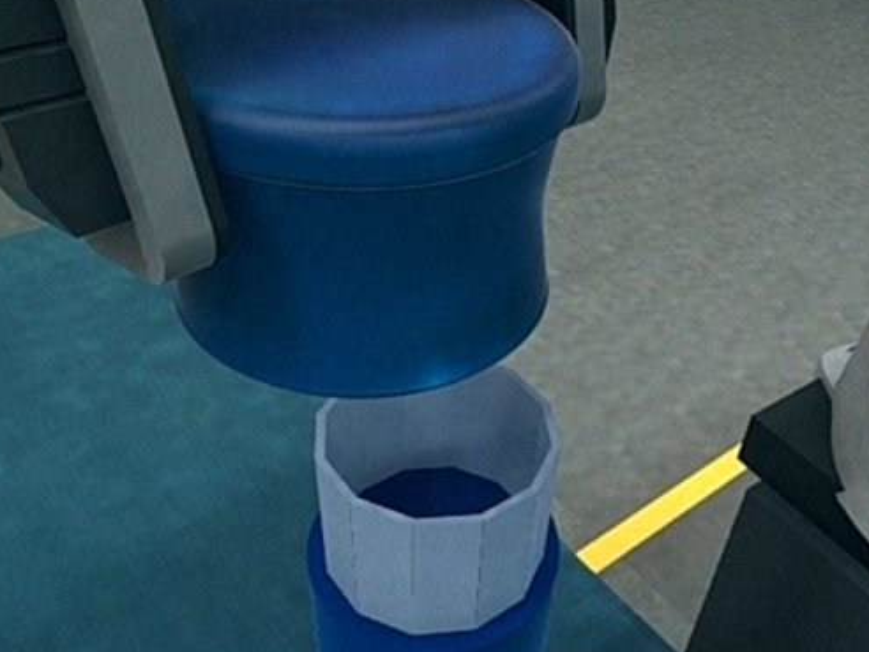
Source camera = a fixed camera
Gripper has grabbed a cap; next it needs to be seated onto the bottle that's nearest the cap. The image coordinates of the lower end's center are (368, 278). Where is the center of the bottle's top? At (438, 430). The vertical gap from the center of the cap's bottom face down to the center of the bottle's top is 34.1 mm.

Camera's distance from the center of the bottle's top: 14.3 cm
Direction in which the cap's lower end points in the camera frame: [-0.10, 0.75, 0.66]
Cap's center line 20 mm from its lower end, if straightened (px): (362, 134)
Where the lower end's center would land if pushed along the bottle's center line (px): (375, 458)
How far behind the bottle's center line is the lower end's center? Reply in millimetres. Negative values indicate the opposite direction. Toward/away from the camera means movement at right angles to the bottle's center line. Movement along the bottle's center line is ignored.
-6
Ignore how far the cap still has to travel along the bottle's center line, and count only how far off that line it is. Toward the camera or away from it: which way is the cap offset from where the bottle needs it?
Toward
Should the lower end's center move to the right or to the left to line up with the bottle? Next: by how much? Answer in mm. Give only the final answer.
10 mm right
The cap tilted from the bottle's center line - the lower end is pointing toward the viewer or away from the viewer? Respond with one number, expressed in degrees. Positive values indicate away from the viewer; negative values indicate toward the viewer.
0
